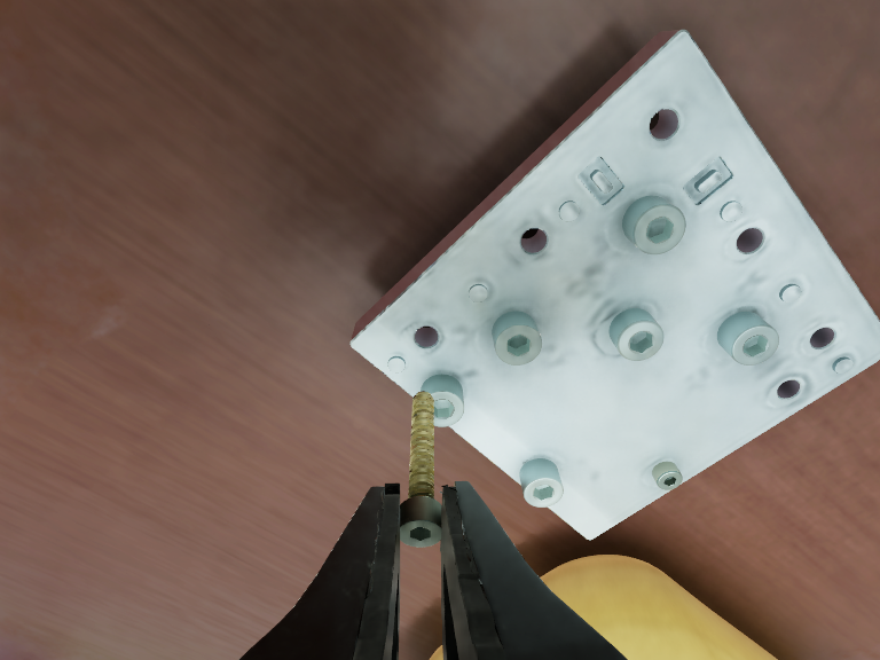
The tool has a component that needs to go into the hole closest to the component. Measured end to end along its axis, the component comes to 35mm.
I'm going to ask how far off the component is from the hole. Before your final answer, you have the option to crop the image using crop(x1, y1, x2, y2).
crop(300, 250, 540, 490)
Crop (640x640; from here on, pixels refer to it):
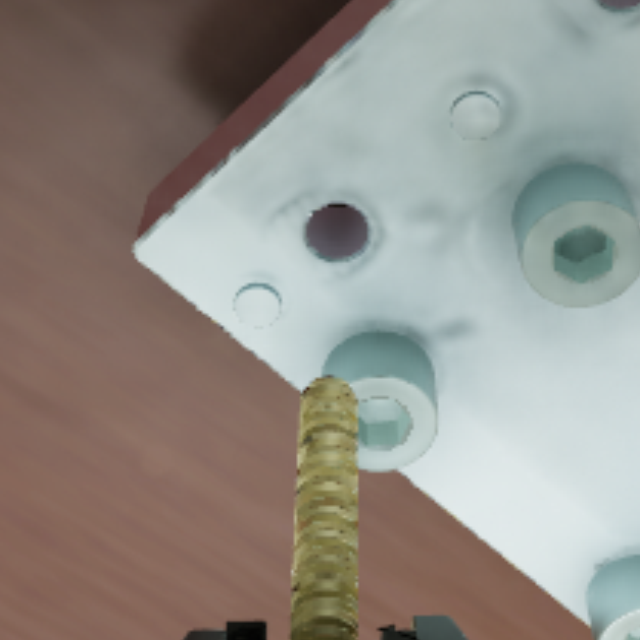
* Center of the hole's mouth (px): (337, 232)
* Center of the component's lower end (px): (329, 391)
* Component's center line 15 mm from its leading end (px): (326, 524)
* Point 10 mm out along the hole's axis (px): (336, 281)
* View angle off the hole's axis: 28 degrees
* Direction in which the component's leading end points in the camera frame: [-0.01, -0.58, 0.81]
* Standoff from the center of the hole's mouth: 0.029 m
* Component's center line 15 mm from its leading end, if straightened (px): (326, 504)
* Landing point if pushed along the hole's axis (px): (333, 230)
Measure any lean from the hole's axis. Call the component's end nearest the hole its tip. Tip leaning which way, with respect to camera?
Toward the camera.
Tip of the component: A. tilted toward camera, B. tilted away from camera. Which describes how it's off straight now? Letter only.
A
